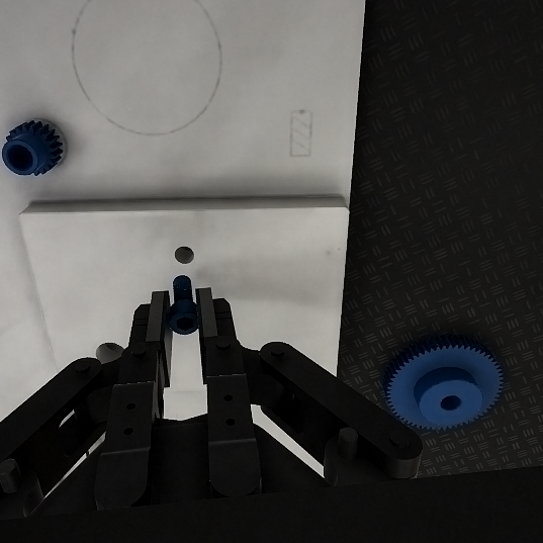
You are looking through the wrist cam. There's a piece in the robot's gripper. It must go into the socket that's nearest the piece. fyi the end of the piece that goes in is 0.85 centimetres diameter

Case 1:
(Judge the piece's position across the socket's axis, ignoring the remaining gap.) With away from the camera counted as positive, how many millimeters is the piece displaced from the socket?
8.6 mm
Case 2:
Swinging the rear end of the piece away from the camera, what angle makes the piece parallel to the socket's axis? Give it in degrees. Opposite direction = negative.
-4.3
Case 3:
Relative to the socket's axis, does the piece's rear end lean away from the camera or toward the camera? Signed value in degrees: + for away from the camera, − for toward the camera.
4.3
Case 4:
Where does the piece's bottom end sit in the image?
[181, 281]
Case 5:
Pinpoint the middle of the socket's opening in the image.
[184, 255]
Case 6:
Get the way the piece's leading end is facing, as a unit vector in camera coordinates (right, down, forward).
[-0.12, -0.55, 0.83]
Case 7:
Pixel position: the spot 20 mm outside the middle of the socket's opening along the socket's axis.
[178, 276]
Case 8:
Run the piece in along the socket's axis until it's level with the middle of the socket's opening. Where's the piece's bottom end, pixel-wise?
[184, 271]
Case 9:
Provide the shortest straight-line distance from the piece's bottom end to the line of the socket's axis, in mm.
8.8 mm
